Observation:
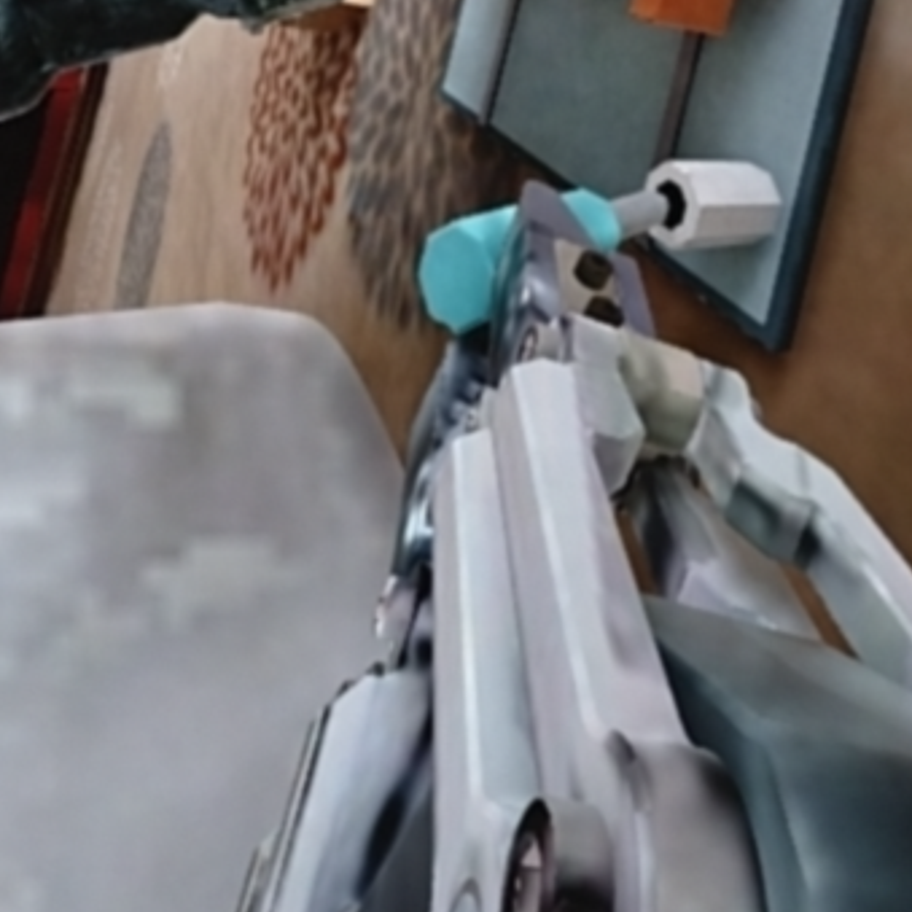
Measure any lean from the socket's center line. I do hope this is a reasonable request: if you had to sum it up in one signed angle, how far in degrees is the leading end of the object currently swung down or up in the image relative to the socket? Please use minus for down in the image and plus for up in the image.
+7°
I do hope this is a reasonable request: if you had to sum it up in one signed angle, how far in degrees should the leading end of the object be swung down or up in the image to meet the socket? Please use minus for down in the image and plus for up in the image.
-7°
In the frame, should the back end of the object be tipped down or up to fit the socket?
up
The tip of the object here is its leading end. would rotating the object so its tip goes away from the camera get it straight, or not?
no
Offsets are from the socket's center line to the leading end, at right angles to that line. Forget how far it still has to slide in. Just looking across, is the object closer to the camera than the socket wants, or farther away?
closer
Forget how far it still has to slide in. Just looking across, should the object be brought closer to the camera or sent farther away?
farther away
